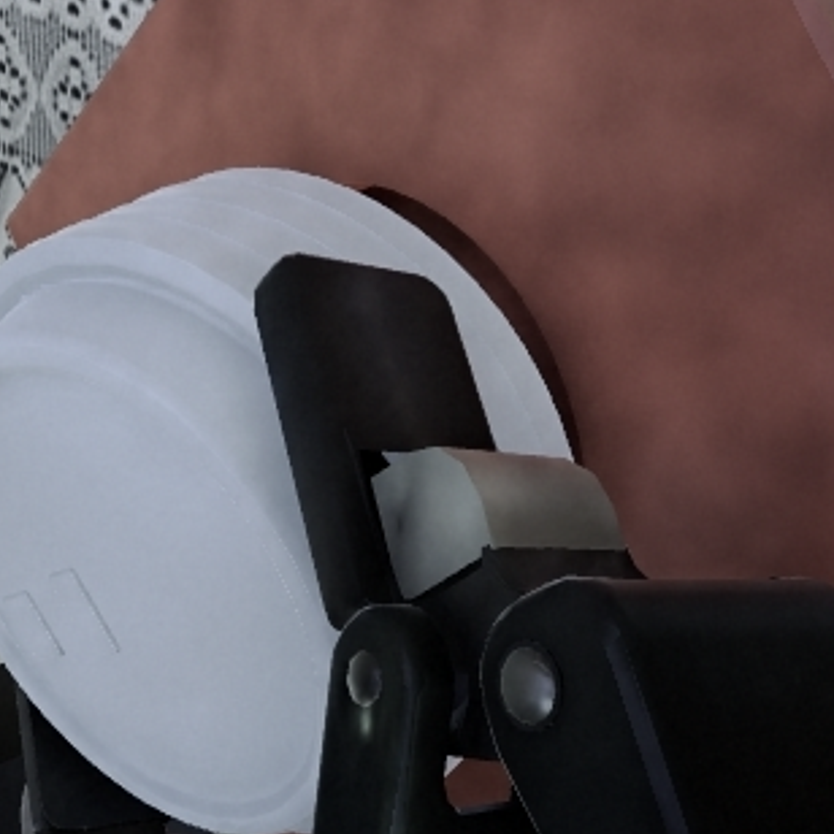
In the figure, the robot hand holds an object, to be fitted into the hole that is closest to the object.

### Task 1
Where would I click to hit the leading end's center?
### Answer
[311, 465]
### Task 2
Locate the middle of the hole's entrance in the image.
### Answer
[340, 477]
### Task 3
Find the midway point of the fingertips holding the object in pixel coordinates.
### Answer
[169, 404]
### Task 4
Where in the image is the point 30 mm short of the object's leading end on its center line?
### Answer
[166, 573]
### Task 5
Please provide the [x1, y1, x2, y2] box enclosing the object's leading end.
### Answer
[97, 166, 584, 711]
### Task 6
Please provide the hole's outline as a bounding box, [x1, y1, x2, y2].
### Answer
[168, 180, 587, 748]
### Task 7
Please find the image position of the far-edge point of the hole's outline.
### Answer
[182, 519]
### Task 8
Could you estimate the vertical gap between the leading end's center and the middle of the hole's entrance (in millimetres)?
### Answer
10.5 mm
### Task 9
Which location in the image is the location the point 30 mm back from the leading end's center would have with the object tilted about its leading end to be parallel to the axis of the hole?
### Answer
[133, 513]
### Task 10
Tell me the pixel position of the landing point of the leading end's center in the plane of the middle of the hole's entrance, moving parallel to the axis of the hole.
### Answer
[363, 452]
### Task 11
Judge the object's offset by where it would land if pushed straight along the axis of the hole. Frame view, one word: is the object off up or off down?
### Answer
up
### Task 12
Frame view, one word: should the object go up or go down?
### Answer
down
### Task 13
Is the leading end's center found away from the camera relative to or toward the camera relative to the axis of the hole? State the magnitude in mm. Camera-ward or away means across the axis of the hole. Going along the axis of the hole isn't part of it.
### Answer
toward, 6.1 mm
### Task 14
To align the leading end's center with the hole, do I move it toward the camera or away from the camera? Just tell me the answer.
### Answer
away
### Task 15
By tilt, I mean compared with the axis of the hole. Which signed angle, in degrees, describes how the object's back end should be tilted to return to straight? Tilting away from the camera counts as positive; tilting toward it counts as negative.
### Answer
+3°
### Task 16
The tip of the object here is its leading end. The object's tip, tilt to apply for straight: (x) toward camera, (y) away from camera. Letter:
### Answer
x
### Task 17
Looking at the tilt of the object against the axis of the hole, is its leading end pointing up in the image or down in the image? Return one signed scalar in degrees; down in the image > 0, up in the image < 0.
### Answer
-16
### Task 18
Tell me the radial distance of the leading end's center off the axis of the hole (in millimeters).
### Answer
6.7 mm
